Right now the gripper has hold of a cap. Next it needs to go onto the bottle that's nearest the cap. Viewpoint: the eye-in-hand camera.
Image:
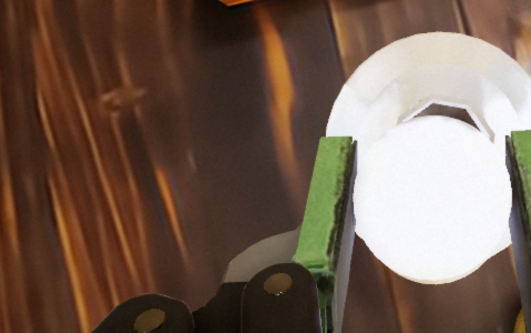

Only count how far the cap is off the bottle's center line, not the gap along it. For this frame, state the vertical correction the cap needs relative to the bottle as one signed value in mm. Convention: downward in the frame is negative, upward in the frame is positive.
+13.4 mm
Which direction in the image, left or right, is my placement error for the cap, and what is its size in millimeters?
Left, 2.0 mm
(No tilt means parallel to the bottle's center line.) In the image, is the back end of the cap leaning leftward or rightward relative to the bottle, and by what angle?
Leftward, 2°
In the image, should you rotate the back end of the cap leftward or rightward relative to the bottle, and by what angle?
Rightward, 2°
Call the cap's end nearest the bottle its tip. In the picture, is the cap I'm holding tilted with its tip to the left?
No
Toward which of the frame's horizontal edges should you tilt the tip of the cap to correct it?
Toward the top edge
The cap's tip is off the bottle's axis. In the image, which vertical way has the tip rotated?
Down
